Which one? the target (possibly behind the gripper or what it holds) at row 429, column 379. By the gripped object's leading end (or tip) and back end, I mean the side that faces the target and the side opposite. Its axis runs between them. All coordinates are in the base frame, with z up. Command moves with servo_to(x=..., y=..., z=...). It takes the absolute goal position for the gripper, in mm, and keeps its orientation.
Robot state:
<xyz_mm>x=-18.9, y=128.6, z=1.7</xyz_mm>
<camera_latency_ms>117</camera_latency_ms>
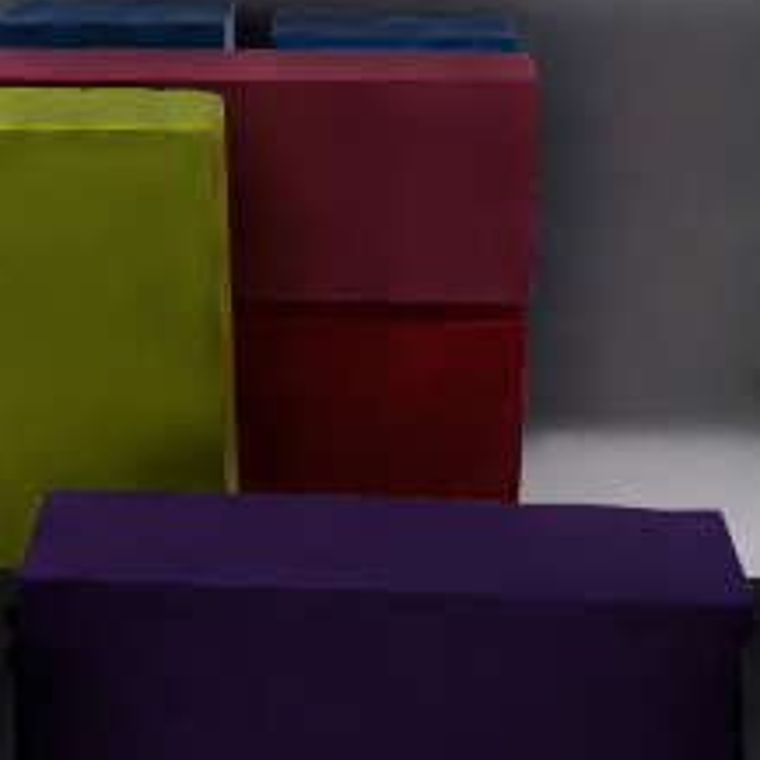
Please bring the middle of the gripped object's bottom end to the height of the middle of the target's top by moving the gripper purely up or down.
servo_to(x=-18.9, y=128.6, z=-16.2)

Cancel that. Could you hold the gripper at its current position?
servo_to(x=-18.9, y=128.6, z=1.7)
